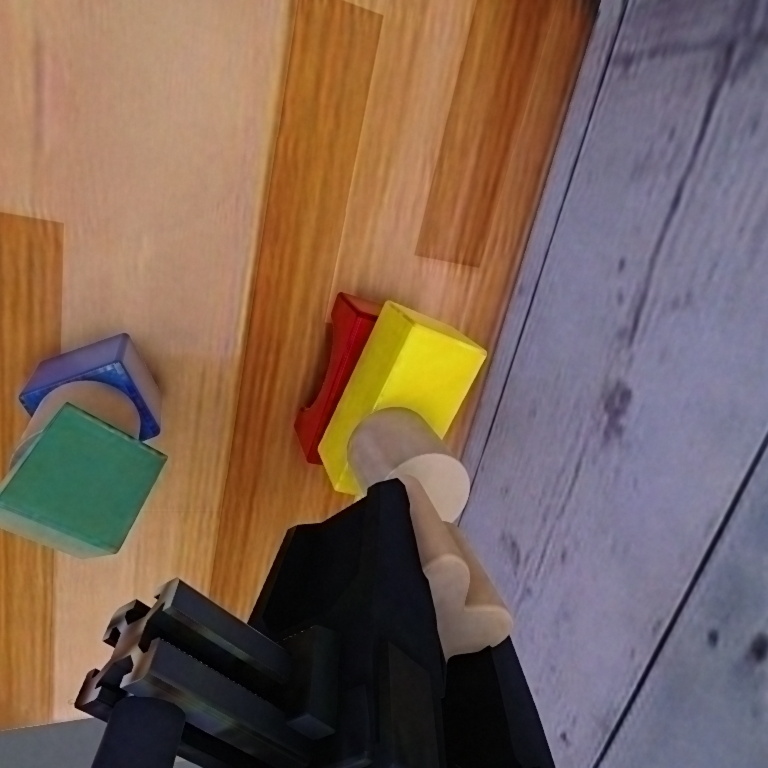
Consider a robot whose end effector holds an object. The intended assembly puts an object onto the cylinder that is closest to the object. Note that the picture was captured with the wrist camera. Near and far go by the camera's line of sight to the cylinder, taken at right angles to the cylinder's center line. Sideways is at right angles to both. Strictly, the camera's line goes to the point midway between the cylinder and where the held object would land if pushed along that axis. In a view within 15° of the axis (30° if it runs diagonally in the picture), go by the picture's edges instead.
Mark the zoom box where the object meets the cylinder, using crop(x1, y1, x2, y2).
crop(170, 300, 600, 730)
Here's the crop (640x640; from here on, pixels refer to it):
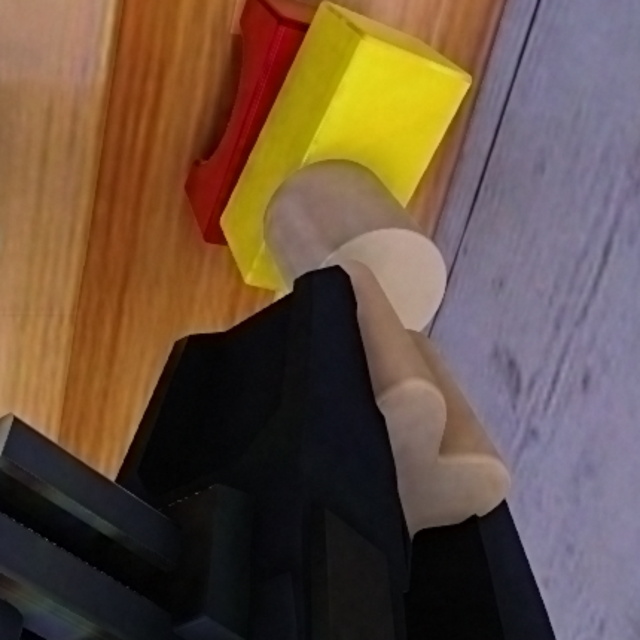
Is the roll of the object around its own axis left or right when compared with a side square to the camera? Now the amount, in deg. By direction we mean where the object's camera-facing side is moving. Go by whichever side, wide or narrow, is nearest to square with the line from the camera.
left, 18°
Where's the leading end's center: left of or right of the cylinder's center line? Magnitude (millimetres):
left, 12.0 mm
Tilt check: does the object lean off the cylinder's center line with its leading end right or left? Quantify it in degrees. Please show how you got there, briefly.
Leading end at [328, 360]
10 mm back along its center line: [348, 410]
If it were straight, that would be at [353, 409]
The difference has a component of 3.9 px left
At about 7.69 px/mm, that's 3.9 / 7.69 = 0.5 mm
Its tail end leans asin(0.5 / 10) = 3° that way, so its leading end points right
Final answer: right, 3°
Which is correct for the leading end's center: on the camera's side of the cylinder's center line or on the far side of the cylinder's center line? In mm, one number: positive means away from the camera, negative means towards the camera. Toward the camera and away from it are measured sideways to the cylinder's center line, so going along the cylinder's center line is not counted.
-19.0
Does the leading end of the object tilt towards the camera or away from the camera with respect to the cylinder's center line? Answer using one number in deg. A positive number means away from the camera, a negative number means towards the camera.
2
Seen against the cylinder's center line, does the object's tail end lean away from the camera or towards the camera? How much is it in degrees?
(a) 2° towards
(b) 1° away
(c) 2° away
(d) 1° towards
a
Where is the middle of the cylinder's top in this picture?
[377, 296]
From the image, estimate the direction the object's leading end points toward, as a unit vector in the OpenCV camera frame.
[-0.26, -0.39, 0.88]
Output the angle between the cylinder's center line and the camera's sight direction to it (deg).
42°
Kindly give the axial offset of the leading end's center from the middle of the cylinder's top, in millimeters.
26.8 mm
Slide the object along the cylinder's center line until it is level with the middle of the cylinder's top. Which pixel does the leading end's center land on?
[276, 259]
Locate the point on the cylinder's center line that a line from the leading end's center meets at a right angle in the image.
[443, 396]
